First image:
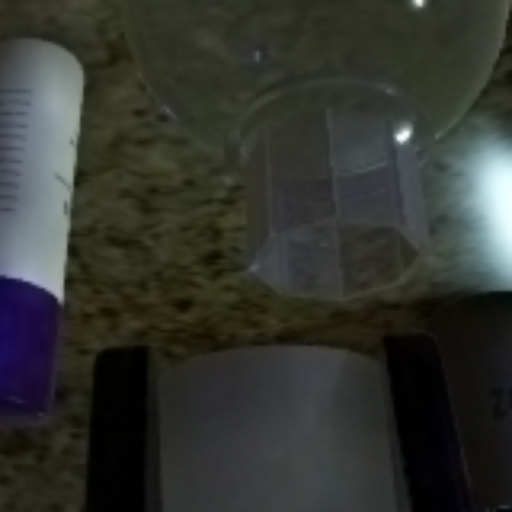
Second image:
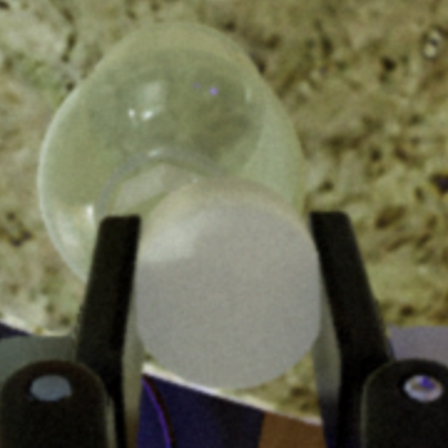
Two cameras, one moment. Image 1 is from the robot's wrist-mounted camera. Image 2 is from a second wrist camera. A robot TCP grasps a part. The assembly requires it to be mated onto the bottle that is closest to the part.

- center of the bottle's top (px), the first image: [340, 262]
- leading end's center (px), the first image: [272, 387]
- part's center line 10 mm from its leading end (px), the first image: [276, 467]
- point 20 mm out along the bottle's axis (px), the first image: [355, 411]
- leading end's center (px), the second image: [224, 263]
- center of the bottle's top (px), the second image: [167, 247]
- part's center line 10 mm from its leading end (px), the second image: [227, 283]
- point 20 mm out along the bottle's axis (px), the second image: [163, 287]
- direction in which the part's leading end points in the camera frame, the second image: [-0.05, -0.02, 1.00]
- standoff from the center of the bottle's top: 15.4 mm
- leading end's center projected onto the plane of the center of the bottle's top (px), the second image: [221, 234]
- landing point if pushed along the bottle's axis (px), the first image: [266, 274]

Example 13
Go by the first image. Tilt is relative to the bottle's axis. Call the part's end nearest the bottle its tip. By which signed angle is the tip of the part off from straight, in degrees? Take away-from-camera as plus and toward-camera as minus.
-2°

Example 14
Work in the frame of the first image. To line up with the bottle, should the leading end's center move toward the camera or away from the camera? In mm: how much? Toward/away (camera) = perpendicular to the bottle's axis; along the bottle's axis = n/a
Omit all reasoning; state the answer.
1.9 mm toward

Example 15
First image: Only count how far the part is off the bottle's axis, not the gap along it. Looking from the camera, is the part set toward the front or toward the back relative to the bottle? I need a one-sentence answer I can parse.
It is set toward the back.

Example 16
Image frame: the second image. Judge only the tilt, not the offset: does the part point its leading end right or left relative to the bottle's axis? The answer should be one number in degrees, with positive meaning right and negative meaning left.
0
